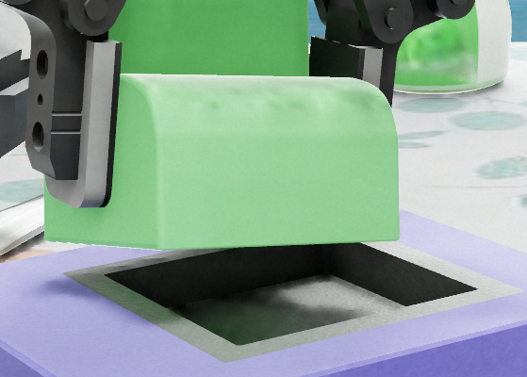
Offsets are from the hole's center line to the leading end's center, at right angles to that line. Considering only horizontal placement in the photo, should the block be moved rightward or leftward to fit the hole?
It should be moved rightward.
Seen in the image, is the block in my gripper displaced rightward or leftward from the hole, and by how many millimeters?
Leftward, 15.8 mm
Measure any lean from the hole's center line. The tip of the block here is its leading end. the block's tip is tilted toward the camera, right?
yes
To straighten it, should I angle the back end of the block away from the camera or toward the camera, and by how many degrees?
Toward the camera, 14 degrees
